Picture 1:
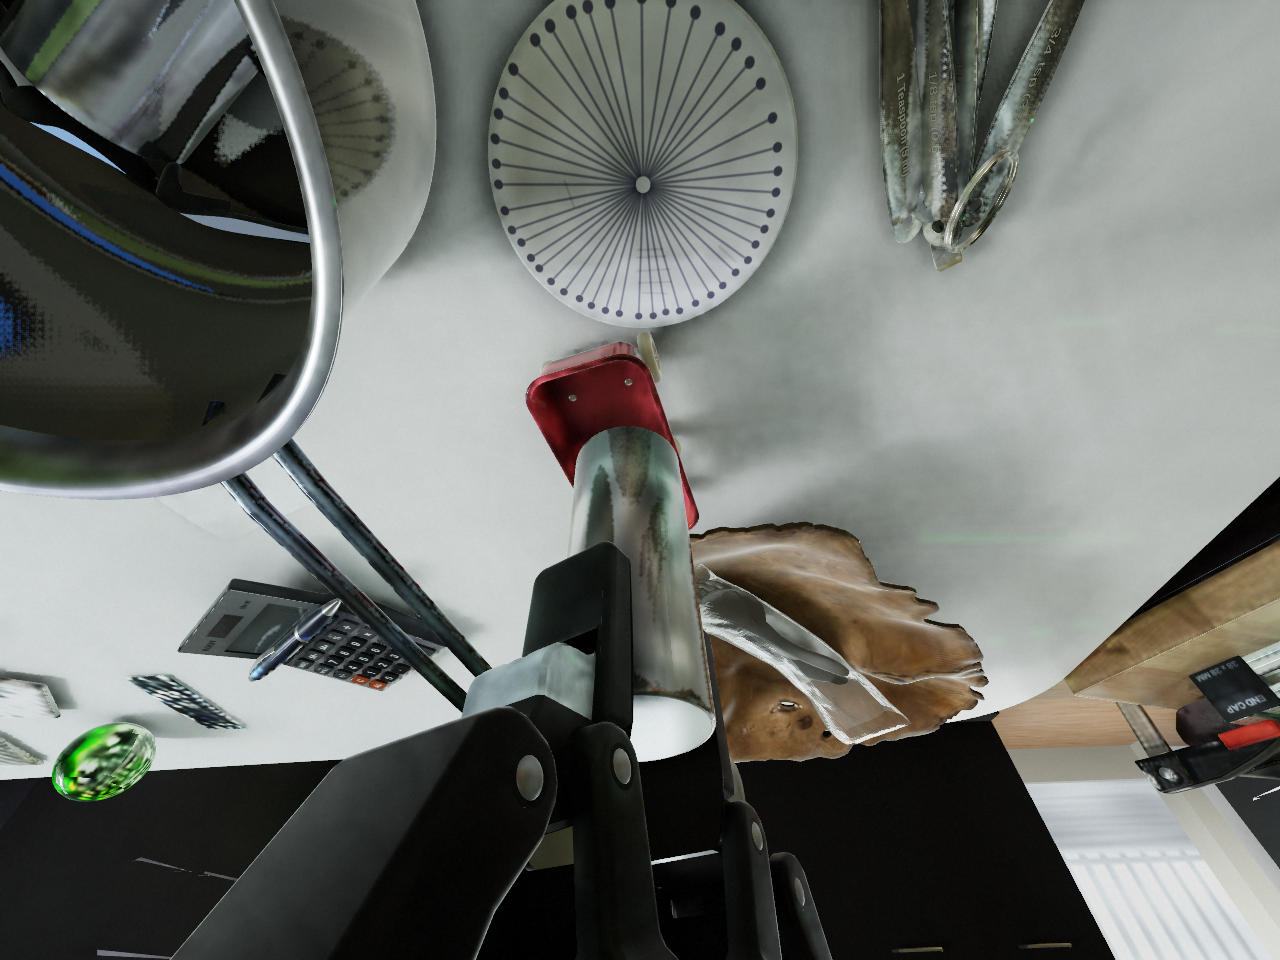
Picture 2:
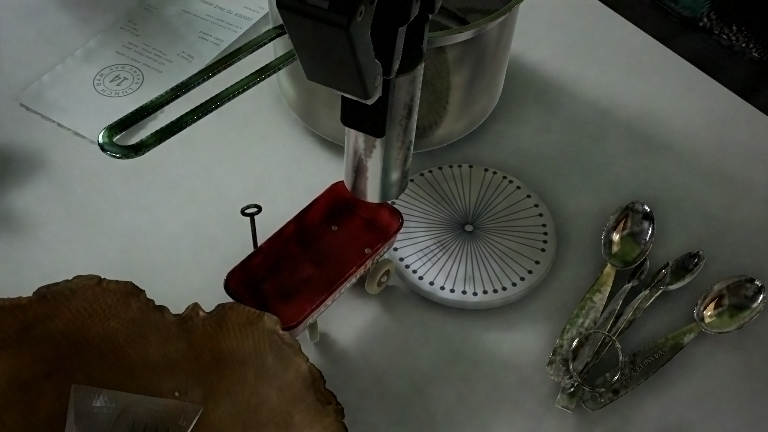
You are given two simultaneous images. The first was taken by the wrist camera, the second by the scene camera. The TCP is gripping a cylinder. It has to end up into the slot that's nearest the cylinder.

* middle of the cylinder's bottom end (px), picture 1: (627, 467)
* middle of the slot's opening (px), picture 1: (621, 467)
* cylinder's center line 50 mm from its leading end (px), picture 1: (630, 600)
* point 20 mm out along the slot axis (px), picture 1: (621, 501)
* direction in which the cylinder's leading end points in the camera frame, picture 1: [-0.03, -0.66, 0.75]
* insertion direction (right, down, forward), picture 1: [-0.02, -0.68, 0.73]
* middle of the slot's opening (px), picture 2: (316, 249)
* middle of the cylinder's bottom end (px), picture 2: (376, 178)
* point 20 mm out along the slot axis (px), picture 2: (315, 225)
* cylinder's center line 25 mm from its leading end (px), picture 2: (379, 143)
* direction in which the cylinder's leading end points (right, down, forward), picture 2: [-0.07, 0.64, 0.77]
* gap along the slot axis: 38.1 mm
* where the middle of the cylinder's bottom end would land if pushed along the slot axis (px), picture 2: (374, 226)
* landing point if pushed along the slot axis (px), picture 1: (627, 399)
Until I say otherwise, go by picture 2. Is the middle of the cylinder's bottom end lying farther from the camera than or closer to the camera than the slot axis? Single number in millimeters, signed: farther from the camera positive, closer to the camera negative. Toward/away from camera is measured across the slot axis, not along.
15.1
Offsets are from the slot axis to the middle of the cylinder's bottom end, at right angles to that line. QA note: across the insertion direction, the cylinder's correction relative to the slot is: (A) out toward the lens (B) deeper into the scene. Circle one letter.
A
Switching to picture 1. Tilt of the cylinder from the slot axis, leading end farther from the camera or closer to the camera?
farther
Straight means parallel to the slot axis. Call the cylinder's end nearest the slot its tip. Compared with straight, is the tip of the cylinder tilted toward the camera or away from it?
The tip is tilted 2° away from the camera.
